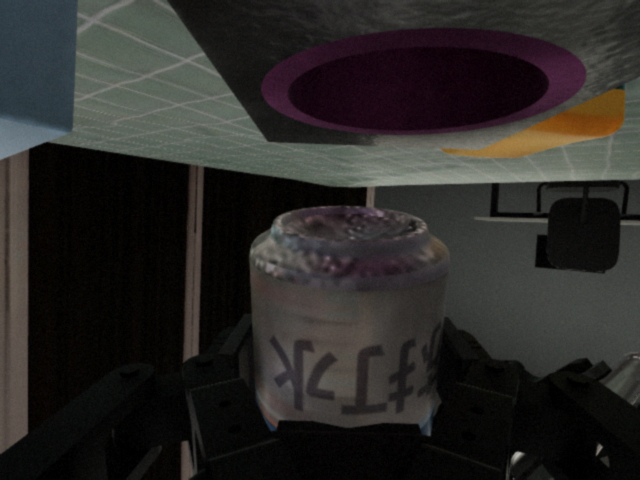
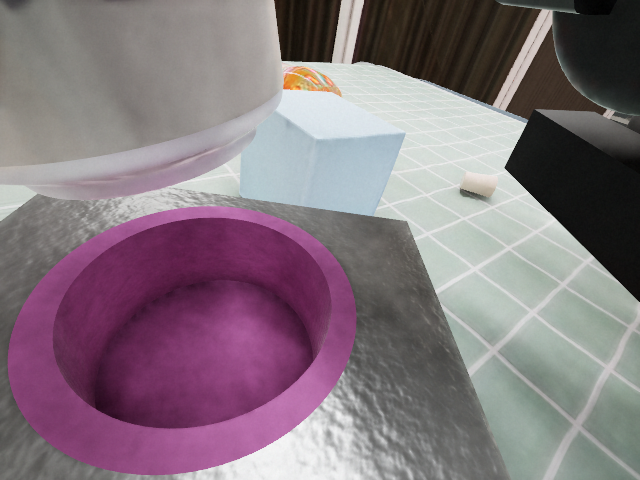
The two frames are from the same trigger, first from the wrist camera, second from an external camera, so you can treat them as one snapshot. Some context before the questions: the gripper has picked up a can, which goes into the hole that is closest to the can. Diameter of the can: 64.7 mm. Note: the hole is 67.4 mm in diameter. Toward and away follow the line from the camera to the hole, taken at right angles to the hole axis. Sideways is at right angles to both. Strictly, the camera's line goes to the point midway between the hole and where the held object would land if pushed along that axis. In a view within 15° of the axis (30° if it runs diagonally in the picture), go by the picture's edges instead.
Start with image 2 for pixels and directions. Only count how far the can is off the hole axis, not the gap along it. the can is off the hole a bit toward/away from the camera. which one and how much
away, 19 mm
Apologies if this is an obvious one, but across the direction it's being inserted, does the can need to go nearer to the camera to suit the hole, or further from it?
nearer
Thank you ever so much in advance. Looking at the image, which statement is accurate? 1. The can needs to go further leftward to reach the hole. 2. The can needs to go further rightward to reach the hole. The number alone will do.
2
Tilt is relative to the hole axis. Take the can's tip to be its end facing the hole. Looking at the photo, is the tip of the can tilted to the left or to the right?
To the right.
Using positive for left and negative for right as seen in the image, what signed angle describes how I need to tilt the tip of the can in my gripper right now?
13°
